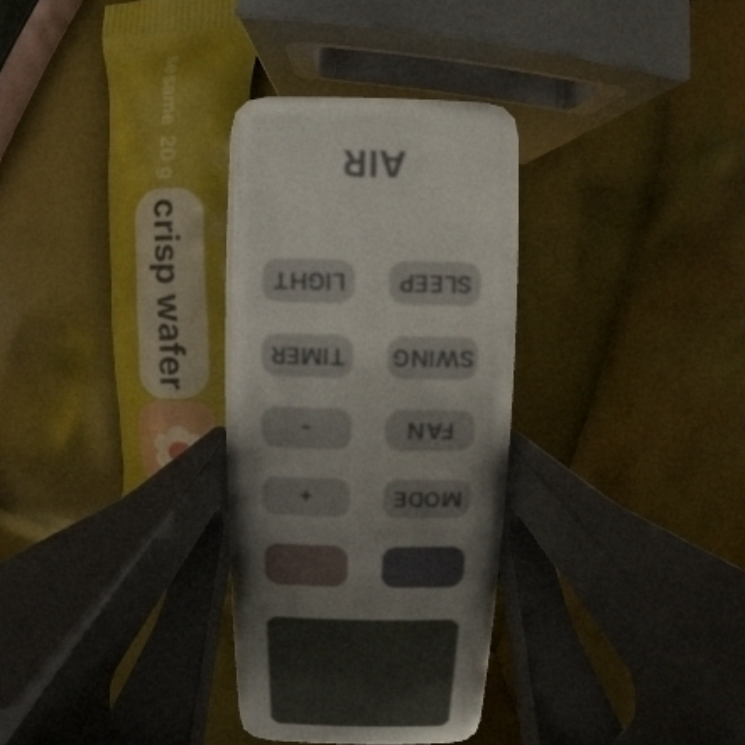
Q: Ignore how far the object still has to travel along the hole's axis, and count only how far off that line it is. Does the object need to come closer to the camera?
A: No.
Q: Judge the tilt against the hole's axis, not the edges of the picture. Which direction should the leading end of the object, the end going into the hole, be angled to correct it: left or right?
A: right
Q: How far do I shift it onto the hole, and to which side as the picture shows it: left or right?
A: 13 mm to the right
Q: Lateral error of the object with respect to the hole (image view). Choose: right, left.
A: Left
